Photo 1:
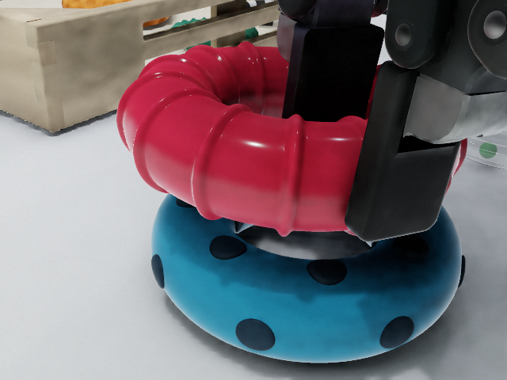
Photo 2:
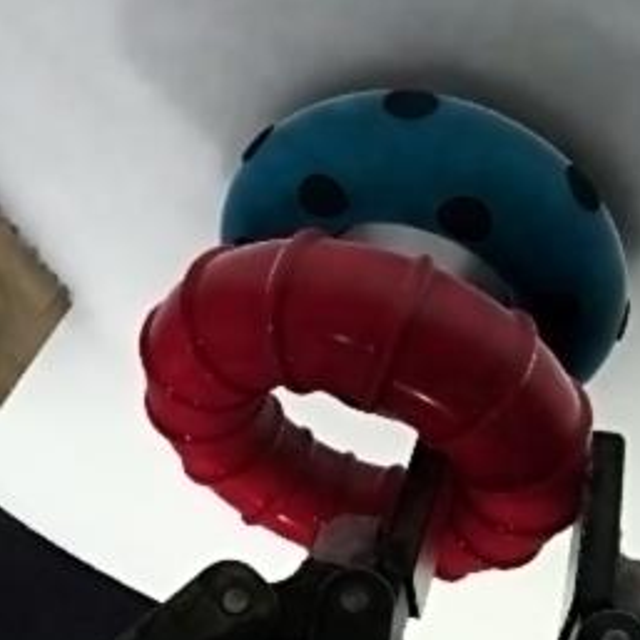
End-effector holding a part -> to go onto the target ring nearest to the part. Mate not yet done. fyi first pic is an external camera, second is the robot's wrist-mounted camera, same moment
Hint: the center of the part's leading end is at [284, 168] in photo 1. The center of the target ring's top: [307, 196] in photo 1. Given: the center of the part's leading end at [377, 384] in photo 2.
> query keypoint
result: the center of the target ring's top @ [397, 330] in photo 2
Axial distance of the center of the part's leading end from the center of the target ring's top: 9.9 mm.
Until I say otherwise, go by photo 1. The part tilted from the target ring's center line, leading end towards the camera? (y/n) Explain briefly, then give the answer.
Leading end at [284, 168]
10 mm back along its center line: [288, 137]
If it were straight, that would be at [287, 138]
The difference has a component of 0.6 px away from the camera
At about 1.43 px/mm, that's 0.6 / 1.43 = 0.4 mm
Its back end leans asin(0.4 / 10) = 2° that way, so its leading end points towards the camera
Answer: Yes
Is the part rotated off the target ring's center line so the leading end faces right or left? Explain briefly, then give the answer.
Leading end at [284, 168]
10 mm back along its center line: [288, 137]
If it were straight, that would be at [287, 138]
The difference has a component of 1.7 px right
At about 3.45 px/mm, that's 1.7 / 3.45 = 0.5 mm
Its back end leans asin(0.5 / 10) = 3° that way, so its leading end points left
Answer: Left
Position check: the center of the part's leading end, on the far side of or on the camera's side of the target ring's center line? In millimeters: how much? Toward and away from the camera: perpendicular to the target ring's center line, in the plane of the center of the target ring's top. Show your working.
Photo 1: leading end at [284, 168], target ring at [307, 196]
Photo 2: leading end at [377, 384], target ring at [397, 330]
Let g be the gap along the axis, d the offset away from photo 1's camera, and s the offset to the right in photo 1
s ≈ -7.5 mm
In photo 1 it looks 7.6 mm out along the axis: 0.87 g + 0.5 d + 0.01 s = 7.6
In photo 2 it looks -0.3 mm across the axis (right is positive): -0.96 d + 0.28 s = -0.3
Solving: g = 9.9 mm, d = -1.9 mm
Answer: Camera's side, 1.9 mm
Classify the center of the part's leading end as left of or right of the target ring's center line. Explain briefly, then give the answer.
Leading end at [284, 168], target ring at [307, 196]
Gap along the axis ≈ 9.9 mm
Pushed straight on, it lands at [282, 197]
Its miss has a component of 24.4 px left
Scale that way ≈ 3.26 px/mm
Offset = 24.4 / 3.26 = 7.5 mm
Answer: Left
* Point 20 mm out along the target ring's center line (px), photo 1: [312, 137]
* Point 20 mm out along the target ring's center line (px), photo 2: [371, 404]
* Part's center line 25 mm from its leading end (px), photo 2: [340, 478]
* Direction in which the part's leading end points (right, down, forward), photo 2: [0.20, -0.59, 0.78]
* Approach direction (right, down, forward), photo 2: [0.19, -0.64, 0.74]
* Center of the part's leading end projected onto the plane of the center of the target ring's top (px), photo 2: [389, 349]
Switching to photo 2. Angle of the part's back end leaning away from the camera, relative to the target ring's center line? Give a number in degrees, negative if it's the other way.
-3
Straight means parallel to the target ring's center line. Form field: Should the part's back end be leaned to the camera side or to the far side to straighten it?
The back end should be leaned 3° to the far side.
